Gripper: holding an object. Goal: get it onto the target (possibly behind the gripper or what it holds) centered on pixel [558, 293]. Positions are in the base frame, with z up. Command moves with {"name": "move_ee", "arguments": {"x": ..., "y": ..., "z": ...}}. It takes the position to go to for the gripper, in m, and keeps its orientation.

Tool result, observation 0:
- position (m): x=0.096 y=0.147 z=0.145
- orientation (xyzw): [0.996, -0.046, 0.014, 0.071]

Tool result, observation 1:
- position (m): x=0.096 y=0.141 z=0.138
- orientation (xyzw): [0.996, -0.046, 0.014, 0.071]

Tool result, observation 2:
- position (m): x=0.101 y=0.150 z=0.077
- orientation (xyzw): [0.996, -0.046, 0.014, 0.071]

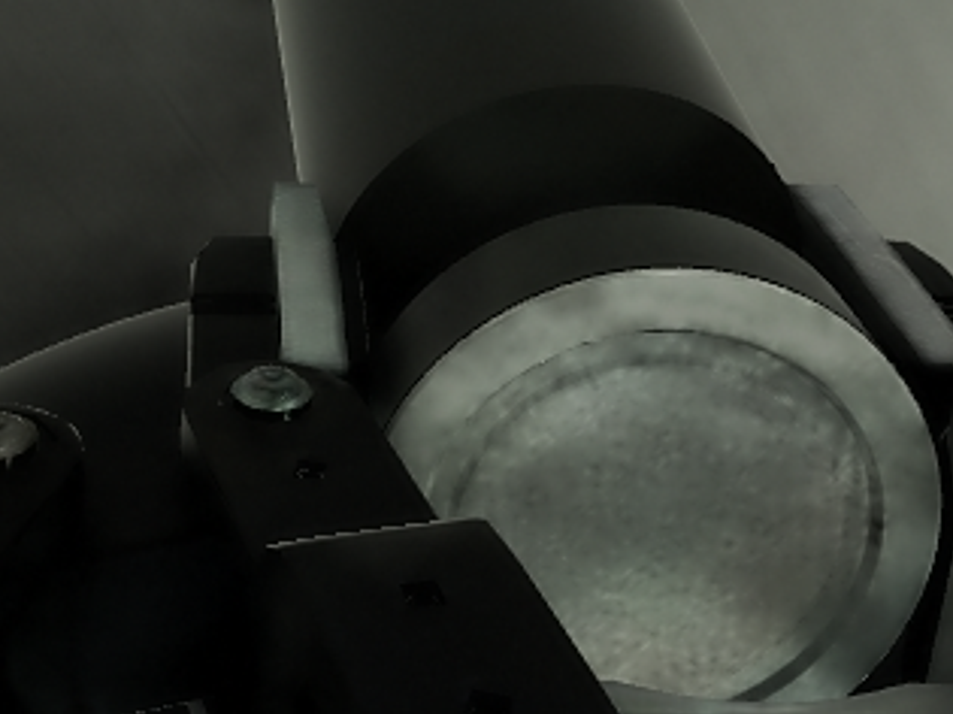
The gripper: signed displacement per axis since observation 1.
x=0.005 y=0.009 z=-0.061
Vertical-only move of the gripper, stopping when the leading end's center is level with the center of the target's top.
{"name": "move_ee", "arguments": {"x": 0.101, "y": 0.150, "z": 0.058}}
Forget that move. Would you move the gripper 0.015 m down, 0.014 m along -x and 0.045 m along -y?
{"name": "move_ee", "arguments": {"x": 0.087, "y": 0.105, "z": 0.062}}
